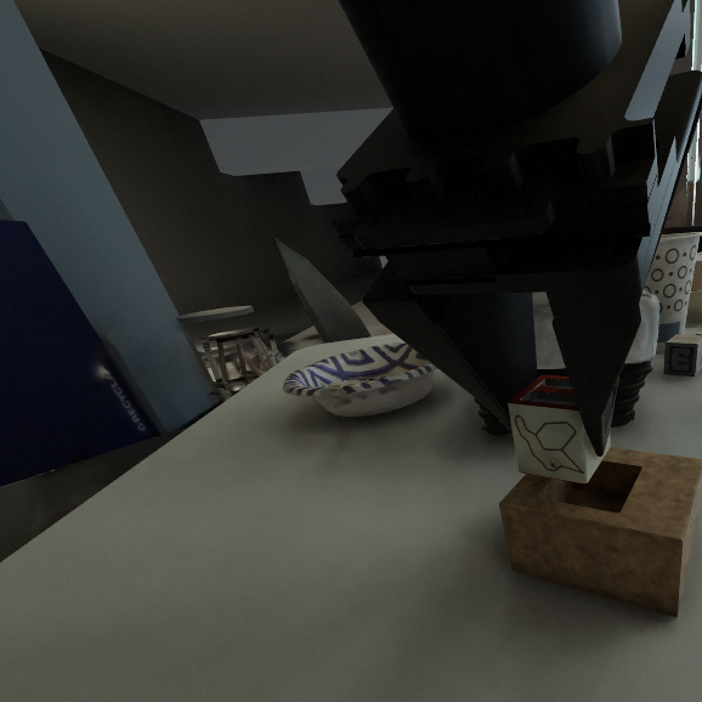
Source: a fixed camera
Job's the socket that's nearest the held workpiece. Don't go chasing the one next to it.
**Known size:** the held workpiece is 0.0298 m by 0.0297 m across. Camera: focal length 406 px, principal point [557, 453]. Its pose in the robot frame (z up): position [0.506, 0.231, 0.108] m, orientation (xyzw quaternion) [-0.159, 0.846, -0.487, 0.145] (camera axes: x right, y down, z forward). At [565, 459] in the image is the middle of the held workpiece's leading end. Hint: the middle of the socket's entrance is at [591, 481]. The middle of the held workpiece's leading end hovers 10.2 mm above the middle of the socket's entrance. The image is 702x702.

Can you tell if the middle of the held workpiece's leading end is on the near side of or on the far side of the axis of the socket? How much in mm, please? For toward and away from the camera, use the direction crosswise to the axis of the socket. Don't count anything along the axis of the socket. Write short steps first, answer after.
Lower end at [565, 459], socket at [591, 481]
Gap along the axis ≈ 10.2 mm
Pushed straight in, it lands at [567, 479]
Its miss has a component of 3.4 px to the far side
Scale that way ≈ 1.28 px/mm
Offset = 3.4 / 1.28 = 2.7 mm
Answer: Far side, 2.7 mm

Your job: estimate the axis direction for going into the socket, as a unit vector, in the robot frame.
[0.00, 0.00, -1.00]

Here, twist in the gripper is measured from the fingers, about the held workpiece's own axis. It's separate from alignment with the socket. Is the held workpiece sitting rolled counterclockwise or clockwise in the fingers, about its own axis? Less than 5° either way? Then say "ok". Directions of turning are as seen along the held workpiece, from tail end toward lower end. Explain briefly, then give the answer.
Across its lower end, its midline runs from [534, 454] to [599, 464]
Square in the fingers, that would run from [534, 454] to [600, 464]
So it's rolled about 1° clockwise
Answer: ok

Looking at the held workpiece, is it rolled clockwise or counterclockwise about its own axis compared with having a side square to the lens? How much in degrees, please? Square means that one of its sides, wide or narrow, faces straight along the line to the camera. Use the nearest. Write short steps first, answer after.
Across its lower end, its midline runs from [534, 454] to [599, 464]
Square to the camera, that would run from [530, 462] to [601, 455]
So it's rolled about 26° clockwise
Answer: Clockwise, 26°

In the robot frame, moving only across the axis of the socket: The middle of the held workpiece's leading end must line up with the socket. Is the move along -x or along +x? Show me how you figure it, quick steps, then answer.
Move right ≈ 10.0 mm, along [-0.91, -0.41, 0.00]
Move to the far side ≈ -2.7 mm, along [0.41, -0.91, 0.00]
x: 10.0 × -0.91 + -2.7 × 0.41 = -10.2 mm
Answer: -x

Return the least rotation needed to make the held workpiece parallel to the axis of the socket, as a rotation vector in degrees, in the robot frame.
[1, 1, 0]

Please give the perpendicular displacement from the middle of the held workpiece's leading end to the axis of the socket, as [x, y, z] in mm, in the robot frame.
[-10.2, -1.6, 0.0]

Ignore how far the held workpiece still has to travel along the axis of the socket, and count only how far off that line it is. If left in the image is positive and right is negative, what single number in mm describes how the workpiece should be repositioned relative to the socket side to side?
-10.0 mm
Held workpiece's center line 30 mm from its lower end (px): [559, 391]
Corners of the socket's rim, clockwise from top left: [569, 456], [643, 466], [619, 513], [536, 497]
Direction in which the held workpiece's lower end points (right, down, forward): [0.09, 0.86, 0.51]
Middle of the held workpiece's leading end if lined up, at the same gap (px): [590, 460]
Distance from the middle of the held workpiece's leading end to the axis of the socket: 10.4 mm
